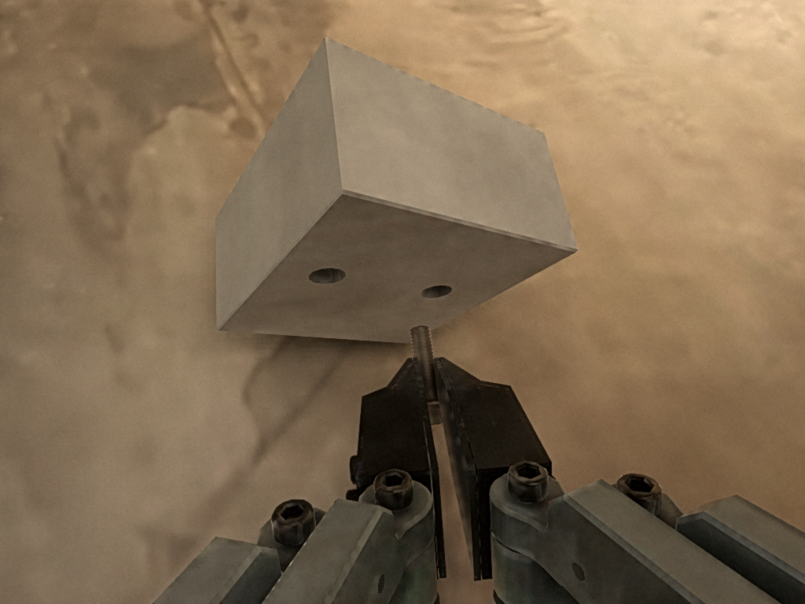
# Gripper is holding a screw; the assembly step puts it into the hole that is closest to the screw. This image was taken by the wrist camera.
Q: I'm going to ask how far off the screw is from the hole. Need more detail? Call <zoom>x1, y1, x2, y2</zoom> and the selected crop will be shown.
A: <zoom>320, 220, 540, 440</zoom>
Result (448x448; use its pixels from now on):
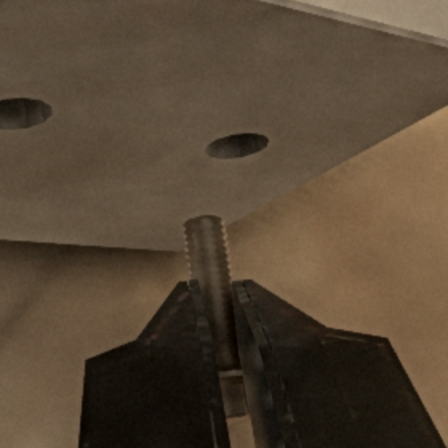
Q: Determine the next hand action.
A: Move the screw 6.3 mm right and 3.1 mm to the far side. Then slide it straight in.
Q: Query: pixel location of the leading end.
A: (202, 220)
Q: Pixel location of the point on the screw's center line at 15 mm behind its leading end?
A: (218, 331)
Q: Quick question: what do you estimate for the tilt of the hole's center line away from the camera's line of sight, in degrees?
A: 69
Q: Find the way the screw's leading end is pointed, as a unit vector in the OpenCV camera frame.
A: [-0.13, -0.93, 0.35]
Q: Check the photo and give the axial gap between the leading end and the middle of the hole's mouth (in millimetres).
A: 10.9
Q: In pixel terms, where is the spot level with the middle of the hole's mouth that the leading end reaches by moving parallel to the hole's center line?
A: (191, 145)
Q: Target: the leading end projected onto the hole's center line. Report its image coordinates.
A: (249, 220)
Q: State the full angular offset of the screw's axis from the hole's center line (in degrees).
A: 1
